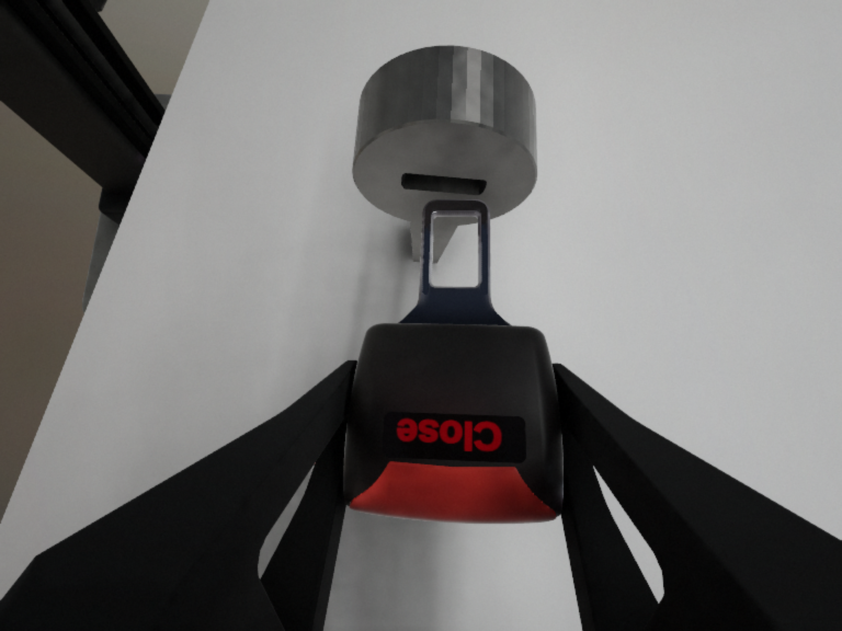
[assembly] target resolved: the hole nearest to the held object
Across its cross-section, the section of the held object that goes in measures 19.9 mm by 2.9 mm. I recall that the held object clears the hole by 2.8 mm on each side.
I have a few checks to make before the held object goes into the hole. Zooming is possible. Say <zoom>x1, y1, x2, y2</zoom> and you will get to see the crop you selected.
<zoom>280, 120, 640, 480</zoom>
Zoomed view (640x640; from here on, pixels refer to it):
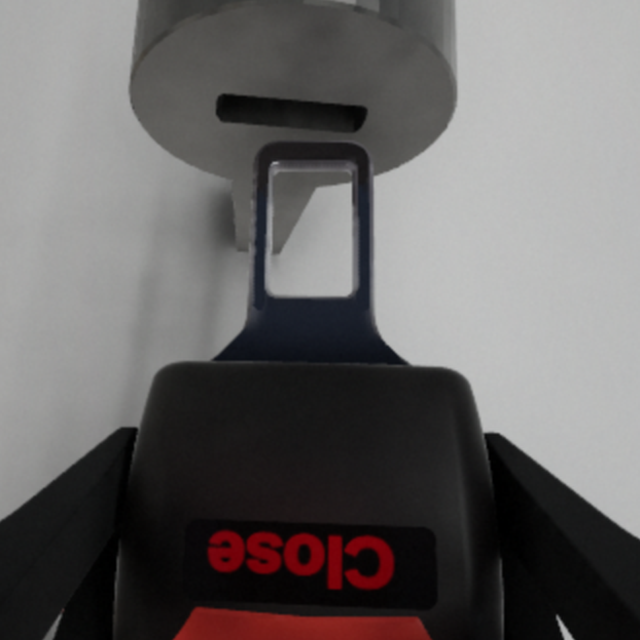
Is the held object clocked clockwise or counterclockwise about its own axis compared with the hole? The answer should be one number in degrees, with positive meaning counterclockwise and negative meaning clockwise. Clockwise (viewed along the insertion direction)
8
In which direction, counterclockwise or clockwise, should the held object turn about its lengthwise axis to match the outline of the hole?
clockwise
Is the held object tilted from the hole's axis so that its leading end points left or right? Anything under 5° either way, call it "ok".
ok
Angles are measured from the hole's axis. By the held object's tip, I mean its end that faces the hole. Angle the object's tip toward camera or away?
toward
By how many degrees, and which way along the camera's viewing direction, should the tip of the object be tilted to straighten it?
3° toward the camera
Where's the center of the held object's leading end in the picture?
(313, 143)
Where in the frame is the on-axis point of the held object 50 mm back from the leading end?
(308, 436)
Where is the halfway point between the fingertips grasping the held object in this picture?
(305, 460)
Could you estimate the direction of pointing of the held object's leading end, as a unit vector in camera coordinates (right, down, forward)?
[0.04, -0.95, 0.31]
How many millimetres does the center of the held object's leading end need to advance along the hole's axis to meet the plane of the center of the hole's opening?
5.1 mm
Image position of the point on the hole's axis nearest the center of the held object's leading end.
(289, 141)
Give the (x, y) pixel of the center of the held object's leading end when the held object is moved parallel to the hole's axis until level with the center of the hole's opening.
(314, 116)
